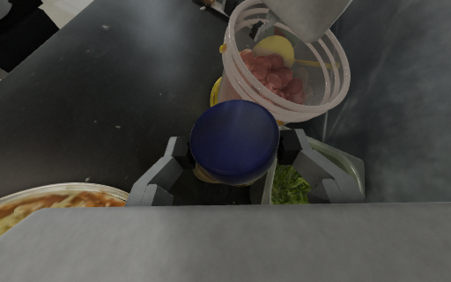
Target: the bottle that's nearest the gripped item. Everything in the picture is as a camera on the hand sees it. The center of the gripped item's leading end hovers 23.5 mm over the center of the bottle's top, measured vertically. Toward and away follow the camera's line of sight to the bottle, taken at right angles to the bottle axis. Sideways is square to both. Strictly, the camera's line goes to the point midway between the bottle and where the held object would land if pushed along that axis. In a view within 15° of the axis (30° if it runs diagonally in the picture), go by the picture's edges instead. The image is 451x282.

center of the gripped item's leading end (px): (235,145)
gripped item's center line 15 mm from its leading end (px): (232,135)
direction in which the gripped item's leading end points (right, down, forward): [0.18, 0.50, 0.85]
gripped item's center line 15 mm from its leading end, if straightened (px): (243,140)
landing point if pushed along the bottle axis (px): (227,151)
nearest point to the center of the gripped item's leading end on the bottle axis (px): (258,149)
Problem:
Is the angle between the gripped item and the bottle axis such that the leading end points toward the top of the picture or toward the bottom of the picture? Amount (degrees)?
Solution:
25 degrees down
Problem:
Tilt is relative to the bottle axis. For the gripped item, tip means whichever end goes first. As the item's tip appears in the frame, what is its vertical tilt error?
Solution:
Tip tilted down
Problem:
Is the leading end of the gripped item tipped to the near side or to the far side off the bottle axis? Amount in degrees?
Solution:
15 degrees to the far side
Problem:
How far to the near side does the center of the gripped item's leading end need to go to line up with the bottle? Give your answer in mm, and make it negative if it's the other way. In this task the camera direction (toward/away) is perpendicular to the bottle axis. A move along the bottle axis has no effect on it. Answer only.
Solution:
-15.5
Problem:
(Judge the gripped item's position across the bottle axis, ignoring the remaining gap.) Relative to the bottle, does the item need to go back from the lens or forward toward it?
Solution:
Back from the lens, 15.5 mm.
